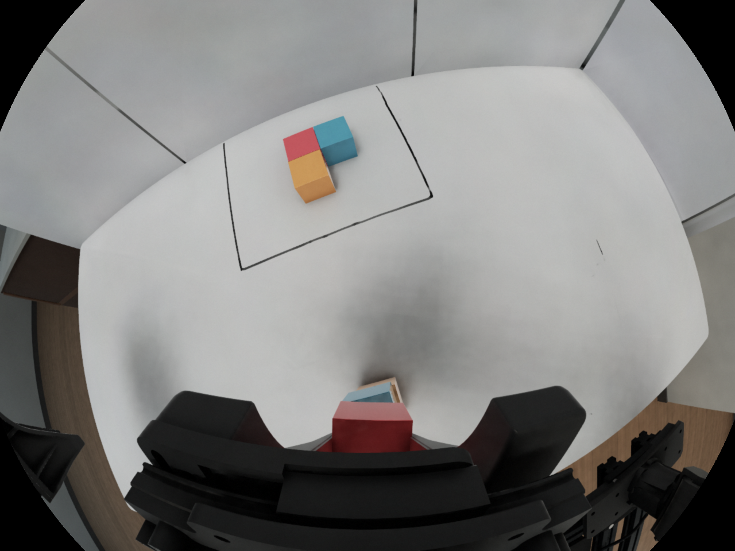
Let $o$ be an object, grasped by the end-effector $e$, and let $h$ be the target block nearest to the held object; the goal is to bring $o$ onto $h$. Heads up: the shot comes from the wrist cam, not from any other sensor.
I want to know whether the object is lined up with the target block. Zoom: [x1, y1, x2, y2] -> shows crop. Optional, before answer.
[310, 380, 430, 500]
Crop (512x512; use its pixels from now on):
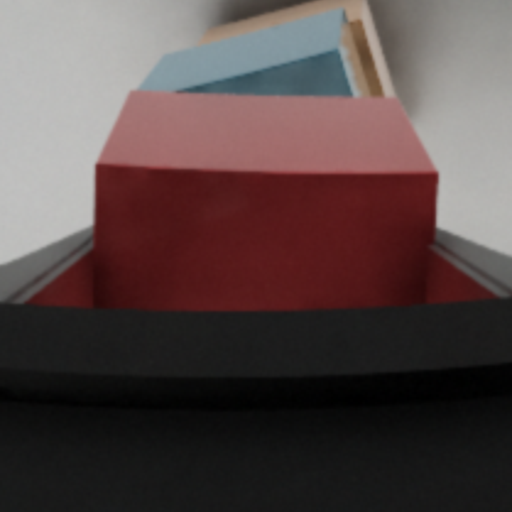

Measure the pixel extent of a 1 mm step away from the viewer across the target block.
5.0

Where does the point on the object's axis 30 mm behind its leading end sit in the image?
(260, 292)

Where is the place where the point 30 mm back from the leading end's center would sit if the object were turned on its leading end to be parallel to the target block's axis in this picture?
(236, 299)

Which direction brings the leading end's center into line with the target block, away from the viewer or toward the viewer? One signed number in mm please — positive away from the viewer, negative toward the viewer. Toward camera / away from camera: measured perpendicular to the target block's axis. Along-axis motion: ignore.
6.0

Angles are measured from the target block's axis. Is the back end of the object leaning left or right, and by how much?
Right, 5°

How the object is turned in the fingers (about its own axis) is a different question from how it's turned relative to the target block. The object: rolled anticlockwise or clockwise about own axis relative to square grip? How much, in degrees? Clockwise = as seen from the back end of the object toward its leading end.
Clockwise, 2°

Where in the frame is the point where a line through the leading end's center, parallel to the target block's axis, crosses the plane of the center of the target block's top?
(277, 149)

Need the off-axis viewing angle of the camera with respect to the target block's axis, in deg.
20°

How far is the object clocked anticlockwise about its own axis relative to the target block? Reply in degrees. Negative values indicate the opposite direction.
-18

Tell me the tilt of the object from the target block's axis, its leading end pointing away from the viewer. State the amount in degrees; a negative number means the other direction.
3

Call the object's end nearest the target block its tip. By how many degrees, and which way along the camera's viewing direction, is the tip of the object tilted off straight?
3° away from the camera

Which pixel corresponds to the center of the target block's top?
(261, 177)

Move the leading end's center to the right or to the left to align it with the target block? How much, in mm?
Left, 1.4 mm

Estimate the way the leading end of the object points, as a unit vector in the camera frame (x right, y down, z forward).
[0.01, 0.23, 0.97]
